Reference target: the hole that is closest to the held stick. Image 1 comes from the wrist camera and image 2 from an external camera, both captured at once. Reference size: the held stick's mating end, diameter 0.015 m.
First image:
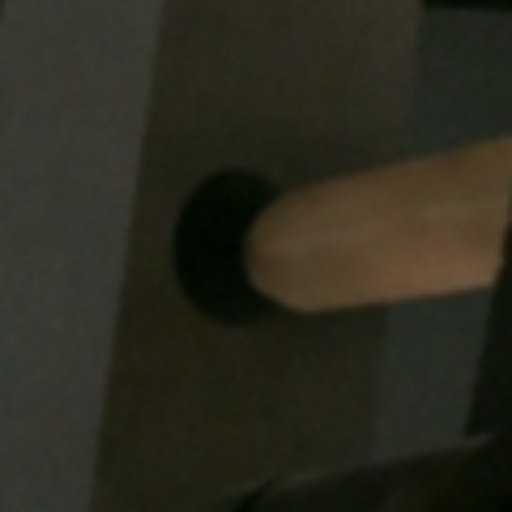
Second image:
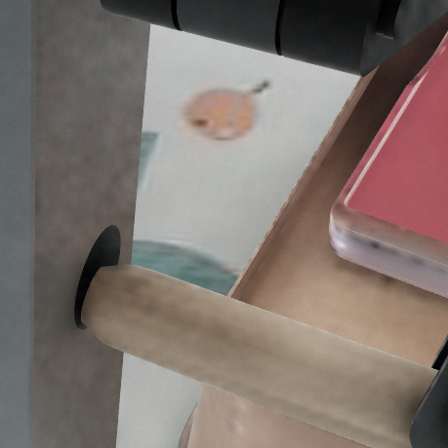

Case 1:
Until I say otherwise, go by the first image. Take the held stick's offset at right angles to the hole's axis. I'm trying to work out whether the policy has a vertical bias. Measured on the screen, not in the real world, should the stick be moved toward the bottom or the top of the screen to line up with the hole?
Top
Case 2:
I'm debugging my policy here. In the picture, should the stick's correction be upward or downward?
Upward
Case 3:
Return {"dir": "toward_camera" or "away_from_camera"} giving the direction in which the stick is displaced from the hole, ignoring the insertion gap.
{"dir": "away_from_camera"}
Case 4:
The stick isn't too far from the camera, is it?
Yes, it is.
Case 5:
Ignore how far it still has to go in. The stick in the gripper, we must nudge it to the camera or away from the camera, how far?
To the camera, 4.5 mm.
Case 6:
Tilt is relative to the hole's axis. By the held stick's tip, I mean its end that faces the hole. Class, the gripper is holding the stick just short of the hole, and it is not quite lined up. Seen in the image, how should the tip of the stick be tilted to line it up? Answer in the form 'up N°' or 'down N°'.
up 5°
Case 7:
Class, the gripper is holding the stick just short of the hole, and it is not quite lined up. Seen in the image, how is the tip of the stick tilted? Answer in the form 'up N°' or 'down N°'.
down 5°
